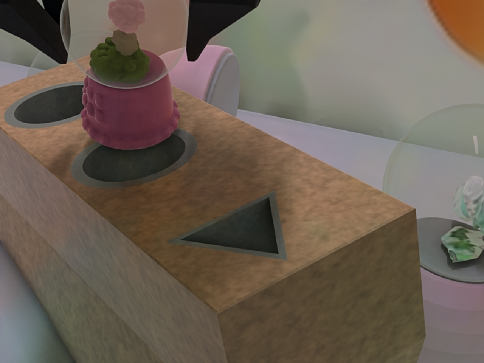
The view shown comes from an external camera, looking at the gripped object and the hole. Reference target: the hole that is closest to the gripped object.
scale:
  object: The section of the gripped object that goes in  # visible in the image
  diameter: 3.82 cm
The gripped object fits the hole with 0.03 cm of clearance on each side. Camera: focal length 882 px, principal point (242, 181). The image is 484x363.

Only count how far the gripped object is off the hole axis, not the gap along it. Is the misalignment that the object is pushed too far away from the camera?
Yes

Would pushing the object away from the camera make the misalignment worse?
Yes

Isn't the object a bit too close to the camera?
No

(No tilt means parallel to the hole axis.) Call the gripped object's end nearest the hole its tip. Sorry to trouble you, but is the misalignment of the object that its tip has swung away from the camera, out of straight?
Yes

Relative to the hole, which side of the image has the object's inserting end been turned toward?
Left

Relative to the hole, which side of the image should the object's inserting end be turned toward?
Right

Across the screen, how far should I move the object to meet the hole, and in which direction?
2 mm to the left

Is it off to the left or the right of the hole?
right
